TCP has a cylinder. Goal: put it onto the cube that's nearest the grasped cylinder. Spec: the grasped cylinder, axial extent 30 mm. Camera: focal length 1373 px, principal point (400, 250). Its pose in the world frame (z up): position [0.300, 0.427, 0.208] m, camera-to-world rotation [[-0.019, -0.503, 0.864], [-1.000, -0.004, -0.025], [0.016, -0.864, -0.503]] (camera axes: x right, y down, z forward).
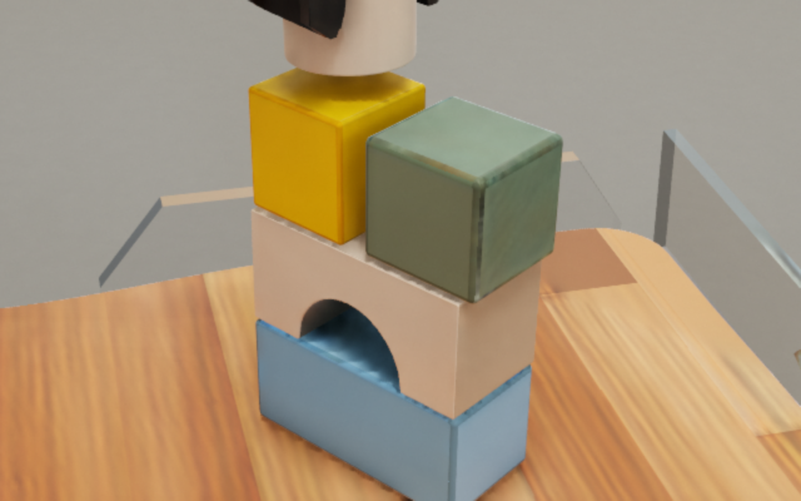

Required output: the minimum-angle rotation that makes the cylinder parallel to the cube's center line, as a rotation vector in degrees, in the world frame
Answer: [1, -3, 0]

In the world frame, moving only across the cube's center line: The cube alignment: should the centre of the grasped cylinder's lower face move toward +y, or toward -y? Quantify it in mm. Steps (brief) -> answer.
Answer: Move to the right ≈ -2.8 mm, along [0.02, -1.00, 0.00]
Move away from the viewer ≈ -3.1 mm, along [1.00, 0.02, 0.00]
y: -2.8 × -1.0 + -3.1 × 0.02 = 2.7 mm
Answer: 2.7 mm +y

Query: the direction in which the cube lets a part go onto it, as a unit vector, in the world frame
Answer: [0.00, 0.00, -1.00]

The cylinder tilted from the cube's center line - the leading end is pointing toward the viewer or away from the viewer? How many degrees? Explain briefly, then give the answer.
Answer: Leading end at (350, 54)
10 mm back along its center line: (349, 9)
If it were straight, that would be at (350, 10)
The difference has a component of 0.7 px away from the viewer
At about 1.65 px/mm, that's 0.7 / 1.65 = 0.4 mm
Its tail end leans asin(0.4 / 10) = 2° that way, so its leading end points toward the viewer
Answer: 2° toward

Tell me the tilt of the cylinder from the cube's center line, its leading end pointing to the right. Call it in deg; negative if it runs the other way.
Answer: 1

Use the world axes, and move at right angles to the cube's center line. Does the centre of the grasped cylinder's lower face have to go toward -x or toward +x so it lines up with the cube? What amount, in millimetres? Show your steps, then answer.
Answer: Move to the right ≈ -2.8 mm, along [0.02, -1.00, 0.00]
Move away from the viewer ≈ -3.1 mm, along [1.00, 0.02, 0.00]
x: -2.8 × 0.02 + -3.1 × 1.0 = -3.2 mm
Answer: 3.2 mm -x

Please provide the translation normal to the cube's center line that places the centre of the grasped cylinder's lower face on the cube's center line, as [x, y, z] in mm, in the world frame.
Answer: [-3.1, 2.8, 0.0]

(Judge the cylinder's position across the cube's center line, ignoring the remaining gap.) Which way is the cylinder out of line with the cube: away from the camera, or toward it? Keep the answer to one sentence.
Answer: It is out of line away from the camera.

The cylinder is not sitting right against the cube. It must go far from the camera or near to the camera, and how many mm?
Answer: Near to the camera, by 3.1 mm.
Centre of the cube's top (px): (337, 83)
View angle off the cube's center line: 67°
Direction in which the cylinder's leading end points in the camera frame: [0.00, 0.89, 0.46]
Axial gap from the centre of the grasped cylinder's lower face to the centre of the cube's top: 5.7 mm
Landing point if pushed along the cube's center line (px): (350, 78)
